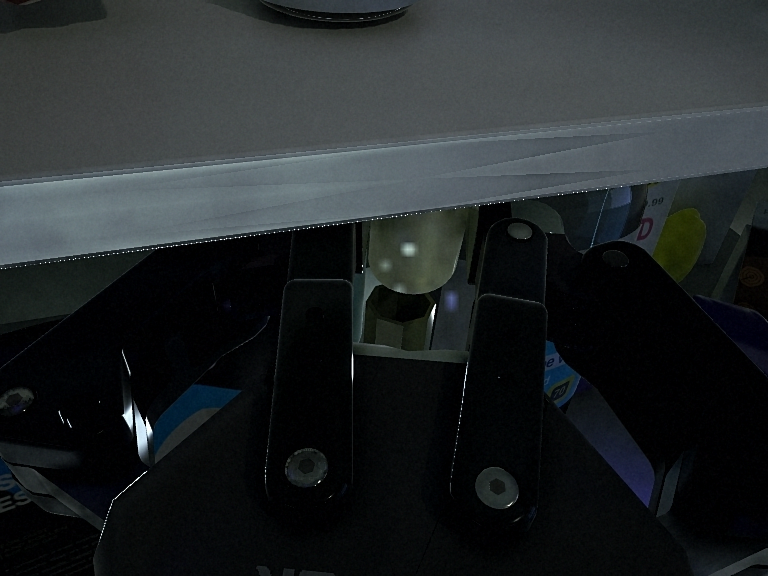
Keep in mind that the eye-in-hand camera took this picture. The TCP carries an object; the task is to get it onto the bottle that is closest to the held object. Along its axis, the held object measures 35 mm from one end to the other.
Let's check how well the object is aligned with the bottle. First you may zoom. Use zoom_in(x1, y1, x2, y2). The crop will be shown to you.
zoom_in(320, 150, 540, 370)
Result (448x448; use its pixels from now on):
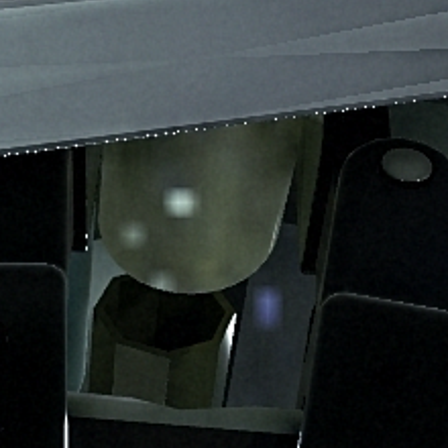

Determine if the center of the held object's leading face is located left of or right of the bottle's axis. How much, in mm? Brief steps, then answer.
Leading end at (188, 225), bottle at (164, 310)
Gap along the axis ≈ 16.0 mm
Pushed straight on, it lands at (178, 313)
Its miss has a component of 13.6 px right
Scale that way ≈ 6.86 px/mm
Offset = 13.6 / 6.86 = 2.0 mm
Answer: Right, 2.0 mm

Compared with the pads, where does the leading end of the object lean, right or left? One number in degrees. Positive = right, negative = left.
-1

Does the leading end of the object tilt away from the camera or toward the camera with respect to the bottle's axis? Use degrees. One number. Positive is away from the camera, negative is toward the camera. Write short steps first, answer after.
If it were straight, the object would be seen about 53° from end-on
It's seen about 40° from end-on
Its tail end leans 53 - 40 = 13° toward the camera, so its leading end points away from the camera
Answer: +13

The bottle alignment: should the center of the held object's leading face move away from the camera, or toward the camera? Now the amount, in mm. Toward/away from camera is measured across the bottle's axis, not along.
Away, 0.3 mm

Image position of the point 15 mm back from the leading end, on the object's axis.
(196, 152)

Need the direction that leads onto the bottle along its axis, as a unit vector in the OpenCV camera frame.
[-0.06, 0.77, 0.63]

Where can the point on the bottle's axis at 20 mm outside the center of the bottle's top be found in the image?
(176, 199)

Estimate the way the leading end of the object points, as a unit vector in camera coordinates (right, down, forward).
[-0.04, 0.60, 0.80]

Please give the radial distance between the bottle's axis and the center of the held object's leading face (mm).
2.0 mm
